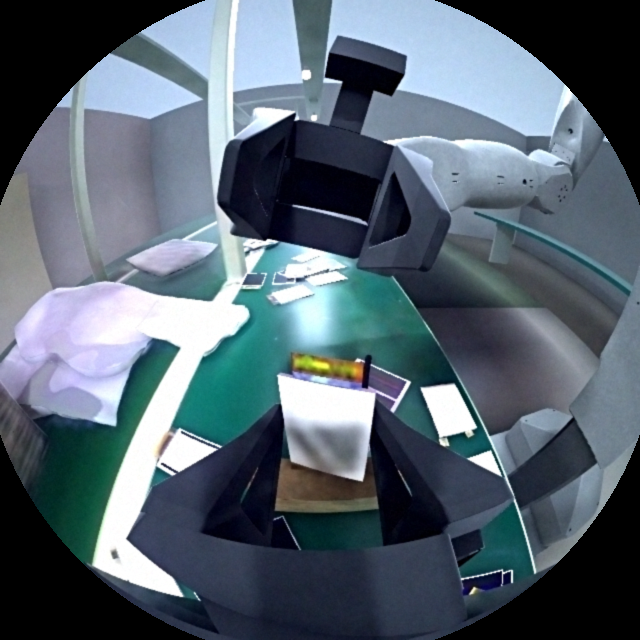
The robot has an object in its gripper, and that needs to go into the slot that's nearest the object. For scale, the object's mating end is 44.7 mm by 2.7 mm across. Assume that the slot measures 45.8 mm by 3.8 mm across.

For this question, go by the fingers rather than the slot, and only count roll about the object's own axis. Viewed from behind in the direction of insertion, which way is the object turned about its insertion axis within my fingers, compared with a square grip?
Clockwise
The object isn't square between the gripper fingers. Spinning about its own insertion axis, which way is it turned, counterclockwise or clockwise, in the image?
clockwise
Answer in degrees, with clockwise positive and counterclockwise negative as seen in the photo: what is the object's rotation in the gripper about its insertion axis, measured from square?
+21°
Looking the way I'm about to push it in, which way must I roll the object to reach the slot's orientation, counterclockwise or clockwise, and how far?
Counterclockwise, 22°.
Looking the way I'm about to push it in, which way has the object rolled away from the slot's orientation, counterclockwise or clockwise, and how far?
Clockwise, 22°.
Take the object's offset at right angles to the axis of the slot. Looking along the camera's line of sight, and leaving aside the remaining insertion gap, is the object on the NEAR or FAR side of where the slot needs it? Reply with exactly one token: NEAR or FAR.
NEAR
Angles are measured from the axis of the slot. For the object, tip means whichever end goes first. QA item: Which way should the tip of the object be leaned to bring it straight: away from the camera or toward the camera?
The tip should be leaned 15° away from the camera.
